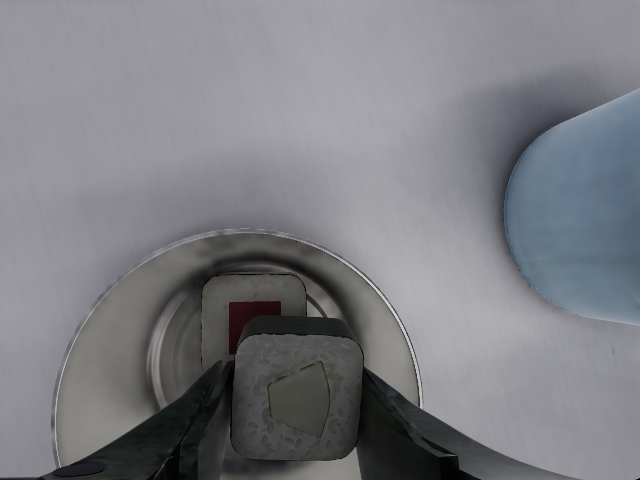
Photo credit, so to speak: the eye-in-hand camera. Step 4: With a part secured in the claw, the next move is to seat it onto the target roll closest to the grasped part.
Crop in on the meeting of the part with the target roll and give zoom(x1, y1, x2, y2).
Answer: zoom(90, 120, 450, 480)
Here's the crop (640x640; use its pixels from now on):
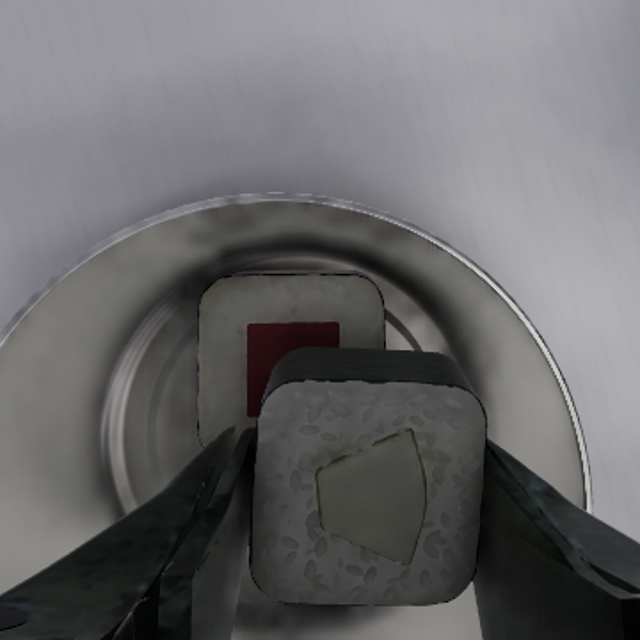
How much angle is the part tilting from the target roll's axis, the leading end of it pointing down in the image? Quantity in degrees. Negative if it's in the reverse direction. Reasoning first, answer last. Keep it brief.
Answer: Leading end at (365, 444)
20 mm back along its center line: (369, 487)
If it were straight, that would be at (368, 475)
The difference has a component of 12.1 px down in the image
At about 5.62 px/mm, that's 12.1 / 5.62 = 2.2 mm
Its back end leans asin(2.2 / 20) = 6° that way, so its leading end points up in the image
=> -6
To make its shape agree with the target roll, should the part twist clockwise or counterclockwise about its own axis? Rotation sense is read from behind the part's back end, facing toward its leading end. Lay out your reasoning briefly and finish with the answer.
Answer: Across its leading end, its midline runs from (265, 441) to (462, 446)
Matched to the target roll, that would run from (265, 447) to (462, 440)
So it's rolled about 4° clockwise
=> counterclockwise
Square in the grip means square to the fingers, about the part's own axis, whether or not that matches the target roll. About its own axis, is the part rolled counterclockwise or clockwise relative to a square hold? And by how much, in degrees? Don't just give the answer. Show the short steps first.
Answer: Across its leading end, its midline runs from (265, 441) to (462, 446)
Square in the fingers, that would run from (265, 441) to (462, 446)
So it's rolled about 0°
=> 0°
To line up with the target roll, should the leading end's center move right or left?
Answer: left
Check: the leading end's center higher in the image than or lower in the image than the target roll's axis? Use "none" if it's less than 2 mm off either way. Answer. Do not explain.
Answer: lower
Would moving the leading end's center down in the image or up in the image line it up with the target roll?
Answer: up
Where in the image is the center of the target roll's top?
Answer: (291, 368)
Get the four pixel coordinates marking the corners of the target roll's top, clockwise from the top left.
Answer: (195, 274), (384, 272), (386, 460), (195, 467)
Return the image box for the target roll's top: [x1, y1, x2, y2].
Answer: [195, 272, 386, 467]
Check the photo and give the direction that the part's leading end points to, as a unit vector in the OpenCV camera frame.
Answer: [-0.09, -0.06, 0.99]
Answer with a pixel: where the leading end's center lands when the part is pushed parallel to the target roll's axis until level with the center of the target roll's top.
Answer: (364, 429)
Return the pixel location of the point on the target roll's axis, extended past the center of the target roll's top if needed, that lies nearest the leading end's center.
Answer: (287, 378)
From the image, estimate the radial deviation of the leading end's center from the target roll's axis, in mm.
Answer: 21.4 mm
